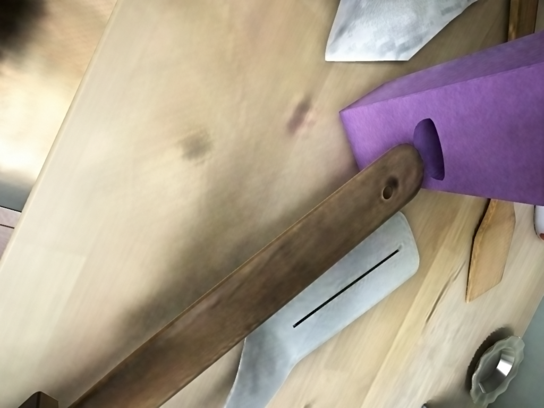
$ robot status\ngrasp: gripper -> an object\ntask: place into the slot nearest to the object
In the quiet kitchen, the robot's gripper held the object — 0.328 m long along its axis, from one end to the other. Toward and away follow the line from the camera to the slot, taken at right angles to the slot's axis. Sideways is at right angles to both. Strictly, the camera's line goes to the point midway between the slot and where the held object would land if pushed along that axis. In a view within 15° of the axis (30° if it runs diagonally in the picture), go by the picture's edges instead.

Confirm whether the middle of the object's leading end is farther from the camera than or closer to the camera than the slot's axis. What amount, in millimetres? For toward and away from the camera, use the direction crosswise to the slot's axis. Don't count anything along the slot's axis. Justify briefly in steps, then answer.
Leading end at (413, 162), slot at (428, 151)
Gap along the axis ≈ 0.9 mm
Pushed straight in, it lands at (414, 161)
Its miss has a component of 17.0 px farther from the camera
Scale that way ≈ 1.83 px/mm
Offset = 17.0 / 1.83 = 9.3 mm
=> Farther, 9.3 mm

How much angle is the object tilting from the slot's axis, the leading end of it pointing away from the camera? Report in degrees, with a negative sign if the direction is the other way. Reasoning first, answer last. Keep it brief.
Leading end at (413, 162)
50 mm back along its center line: (336, 224)
If it were straight, that would be at (334, 223)
The difference has a component of 0.9 px closer to the camera
At about 0.89 px/mm, that's 0.9 / 0.89 = 1.0 mm
Its back end leans asin(1.0 / 50) = 1° that way, so its leading end points farther from the camera
=> 1
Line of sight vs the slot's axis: 44°
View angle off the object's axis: 46°
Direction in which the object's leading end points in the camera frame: [0.79, -0.56, 0.24]
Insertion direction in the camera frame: [0.80, -0.56, 0.21]
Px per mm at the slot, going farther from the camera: 2.0
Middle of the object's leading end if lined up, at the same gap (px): (426, 152)
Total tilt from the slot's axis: 1°
